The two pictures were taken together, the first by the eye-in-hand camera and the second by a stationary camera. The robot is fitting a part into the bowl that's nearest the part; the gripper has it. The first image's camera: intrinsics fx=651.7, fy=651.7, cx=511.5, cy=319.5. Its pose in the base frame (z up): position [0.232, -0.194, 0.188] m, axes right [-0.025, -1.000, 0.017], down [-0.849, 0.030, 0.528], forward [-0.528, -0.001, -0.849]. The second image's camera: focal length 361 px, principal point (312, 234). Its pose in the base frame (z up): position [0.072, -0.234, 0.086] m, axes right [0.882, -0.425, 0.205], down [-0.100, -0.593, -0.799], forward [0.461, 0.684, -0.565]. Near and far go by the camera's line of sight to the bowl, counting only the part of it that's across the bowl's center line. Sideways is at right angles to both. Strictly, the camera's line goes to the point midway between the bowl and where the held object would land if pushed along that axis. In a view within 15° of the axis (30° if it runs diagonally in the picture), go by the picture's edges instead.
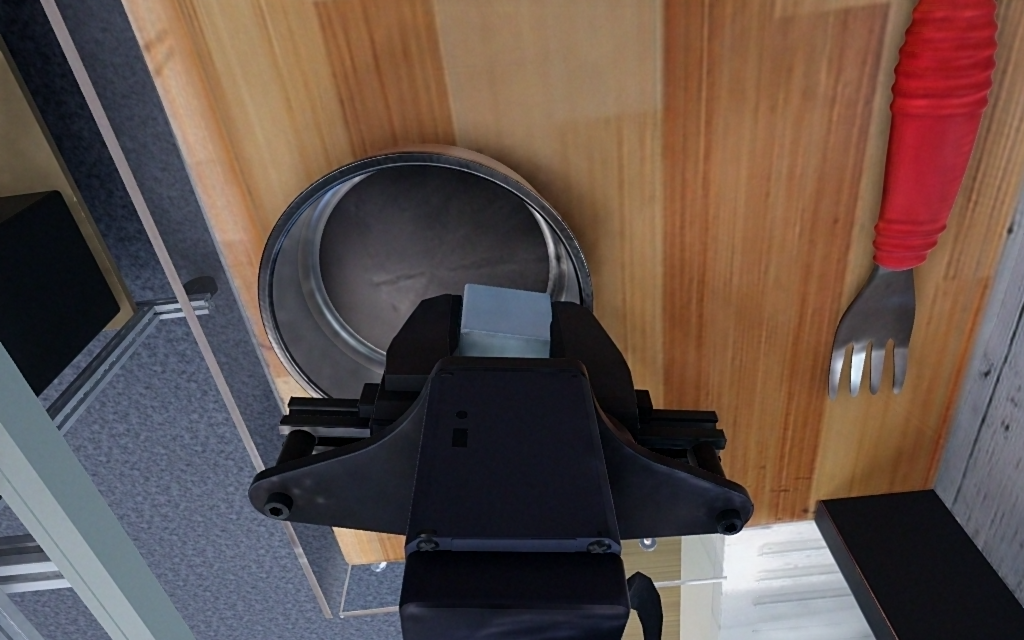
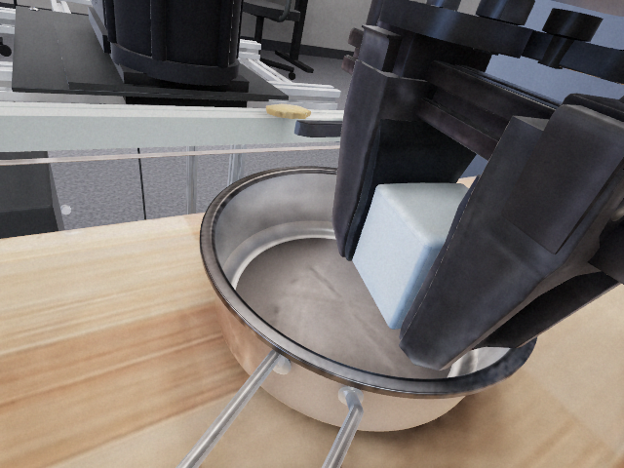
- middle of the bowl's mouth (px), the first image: (427, 316)
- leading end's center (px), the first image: (502, 323)
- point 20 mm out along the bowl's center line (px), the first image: (420, 356)
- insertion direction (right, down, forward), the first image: [-0.02, -0.53, 0.85]
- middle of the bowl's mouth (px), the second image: (369, 240)
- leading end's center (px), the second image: (412, 287)
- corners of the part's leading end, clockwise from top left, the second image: (349, 259), (429, 254), (482, 319), (389, 332)
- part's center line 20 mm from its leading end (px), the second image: (443, 220)
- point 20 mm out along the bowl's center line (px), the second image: (392, 180)
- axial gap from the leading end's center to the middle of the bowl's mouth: 2.1 mm
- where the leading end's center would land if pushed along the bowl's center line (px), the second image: (409, 293)
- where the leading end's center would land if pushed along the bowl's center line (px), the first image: (502, 319)
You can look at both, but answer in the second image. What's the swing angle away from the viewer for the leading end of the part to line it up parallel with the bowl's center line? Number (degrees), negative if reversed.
-1.1
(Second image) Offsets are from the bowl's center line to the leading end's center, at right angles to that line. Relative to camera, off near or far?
Near
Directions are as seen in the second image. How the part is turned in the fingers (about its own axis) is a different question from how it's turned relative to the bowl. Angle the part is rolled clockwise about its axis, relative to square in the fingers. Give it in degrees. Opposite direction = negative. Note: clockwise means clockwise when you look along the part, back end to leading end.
5.3
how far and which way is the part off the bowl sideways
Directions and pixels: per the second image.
15.0 mm right
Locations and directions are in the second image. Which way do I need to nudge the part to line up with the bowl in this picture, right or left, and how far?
Left, 15.0 mm
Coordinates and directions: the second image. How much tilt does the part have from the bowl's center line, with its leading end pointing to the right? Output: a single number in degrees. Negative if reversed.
1.9
